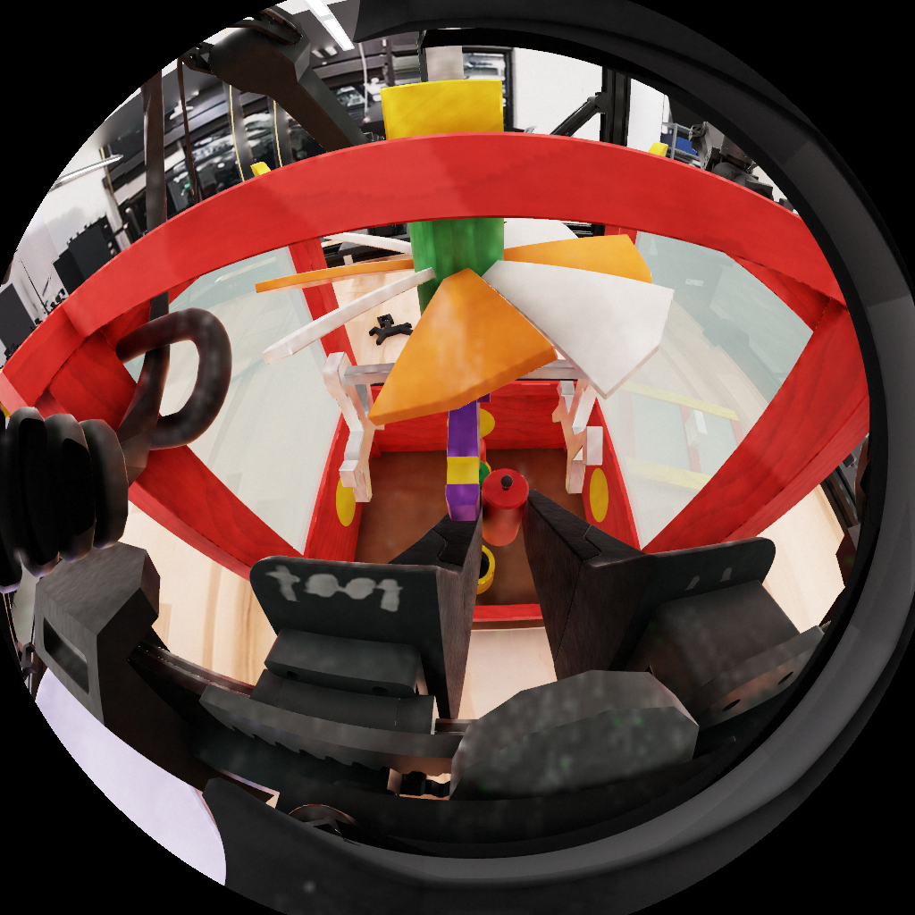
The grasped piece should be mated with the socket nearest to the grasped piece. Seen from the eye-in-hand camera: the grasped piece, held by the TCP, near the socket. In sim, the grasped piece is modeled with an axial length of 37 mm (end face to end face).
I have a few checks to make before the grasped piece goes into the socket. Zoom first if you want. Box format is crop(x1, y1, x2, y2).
crop(410, 420, 600, 610)
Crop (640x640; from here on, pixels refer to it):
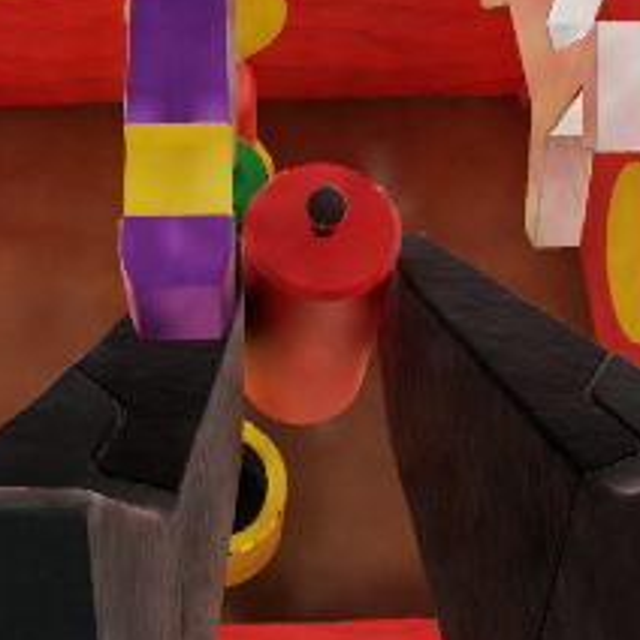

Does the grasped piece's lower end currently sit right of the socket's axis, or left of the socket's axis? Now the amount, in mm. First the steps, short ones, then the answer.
Leading end at (300, 367), socket at (209, 483)
Gap along the axis ≈ 24.3 mm
Pushed straight in, it lands at (290, 442)
Its miss has a component of 79.9 px right
Scale that way ≈ 7.72 px/mm
Offset = 79.9 / 7.72 = 10.3 mm
Answer: right, 10.3 mm

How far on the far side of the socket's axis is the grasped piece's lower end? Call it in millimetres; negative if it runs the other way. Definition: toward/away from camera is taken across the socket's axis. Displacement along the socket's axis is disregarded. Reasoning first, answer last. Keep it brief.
Leading end at (300, 367), socket at (209, 483)
Gap along the axis ≈ 24.3 mm
Pushed straight in, it lands at (290, 442)
Its miss has a component of 43.8 px farther from the camera
Scale that way ≈ 7.17 px/mm
Offset = 43.8 / 7.17 = 6.1 mm
Answer: 6.1

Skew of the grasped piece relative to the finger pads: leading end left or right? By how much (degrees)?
0 degrees

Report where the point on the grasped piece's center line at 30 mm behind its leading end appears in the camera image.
(321, 237)

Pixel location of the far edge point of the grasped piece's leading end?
(301, 311)

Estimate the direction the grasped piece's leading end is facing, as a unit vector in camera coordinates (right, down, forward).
[0.04, 0.57, 0.82]

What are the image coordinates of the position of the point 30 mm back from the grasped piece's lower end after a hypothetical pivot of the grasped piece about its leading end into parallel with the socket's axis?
(316, 231)

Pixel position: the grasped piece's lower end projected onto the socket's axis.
(204, 415)

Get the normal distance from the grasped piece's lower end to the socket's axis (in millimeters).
12.0 mm
